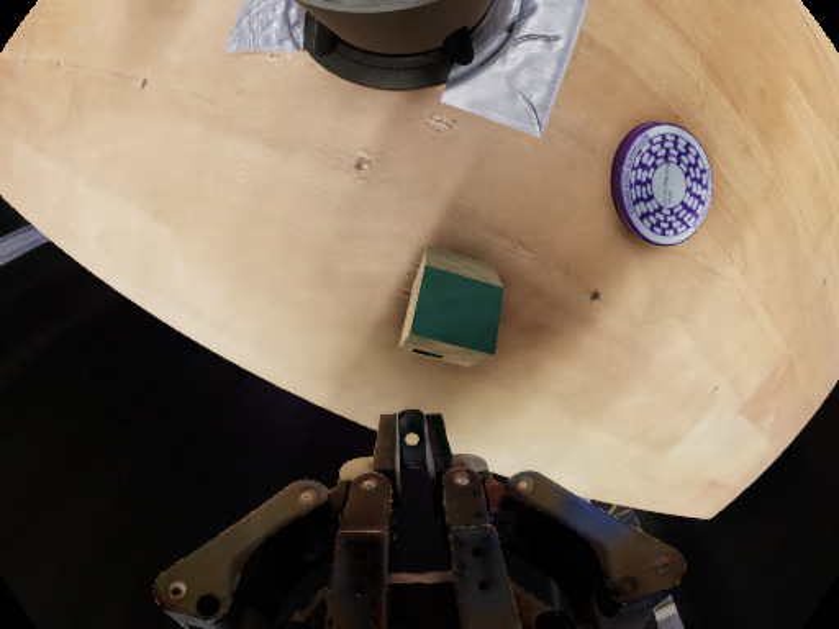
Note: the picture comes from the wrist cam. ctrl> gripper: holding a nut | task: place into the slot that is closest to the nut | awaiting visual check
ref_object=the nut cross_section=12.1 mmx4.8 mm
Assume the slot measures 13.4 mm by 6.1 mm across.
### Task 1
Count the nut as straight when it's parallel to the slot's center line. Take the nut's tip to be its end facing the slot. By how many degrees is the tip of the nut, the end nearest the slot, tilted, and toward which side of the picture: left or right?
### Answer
15° to the left

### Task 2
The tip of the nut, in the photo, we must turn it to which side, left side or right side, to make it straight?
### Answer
right

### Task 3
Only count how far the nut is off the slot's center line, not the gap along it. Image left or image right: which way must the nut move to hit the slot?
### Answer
Image right
